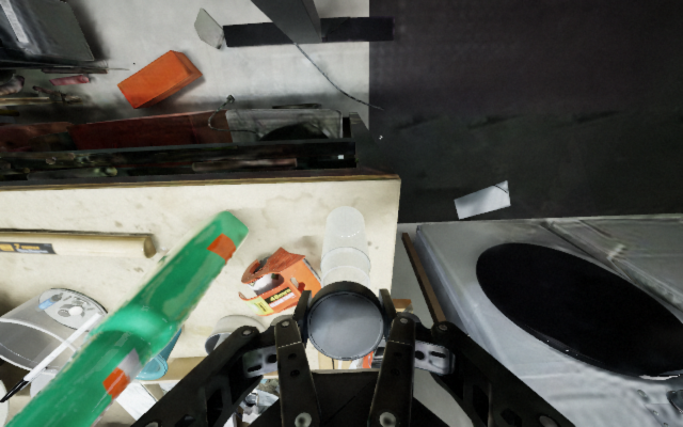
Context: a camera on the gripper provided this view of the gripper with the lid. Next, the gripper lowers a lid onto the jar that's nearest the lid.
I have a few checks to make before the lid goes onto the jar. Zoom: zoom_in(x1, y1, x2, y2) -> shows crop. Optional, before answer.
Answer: zoom_in(260, 220, 430, 390)
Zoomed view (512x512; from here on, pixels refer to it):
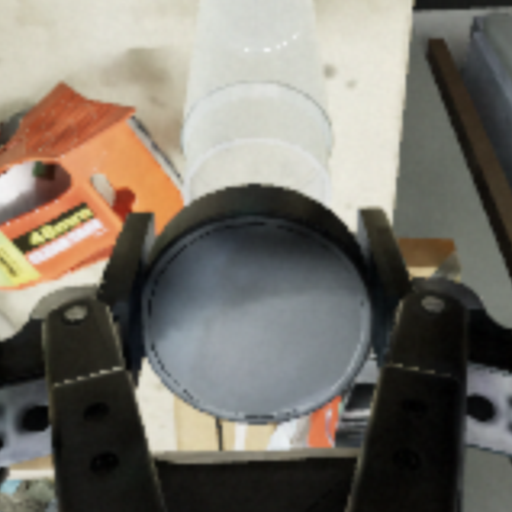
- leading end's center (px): x=256, y=287
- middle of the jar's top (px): x=257, y=195
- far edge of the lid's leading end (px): x=256, y=386
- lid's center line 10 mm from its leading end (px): x=256, y=316
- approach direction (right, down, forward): [0.01, -0.47, 0.88]
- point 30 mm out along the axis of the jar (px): x=257, y=290
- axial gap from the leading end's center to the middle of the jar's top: 33 mm
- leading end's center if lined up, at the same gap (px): x=257, y=302
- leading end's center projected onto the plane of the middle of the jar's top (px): x=255, y=181
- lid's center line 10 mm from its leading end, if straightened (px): x=256, y=327

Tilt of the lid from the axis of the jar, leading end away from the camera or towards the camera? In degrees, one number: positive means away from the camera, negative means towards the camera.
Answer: +18

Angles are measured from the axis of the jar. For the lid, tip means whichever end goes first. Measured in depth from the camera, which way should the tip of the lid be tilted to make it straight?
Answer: Toward the camera

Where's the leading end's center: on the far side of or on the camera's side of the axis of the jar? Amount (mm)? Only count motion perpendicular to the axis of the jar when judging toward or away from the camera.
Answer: 5 mm to the camera's side

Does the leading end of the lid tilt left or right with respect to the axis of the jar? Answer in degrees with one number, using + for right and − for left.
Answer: 0
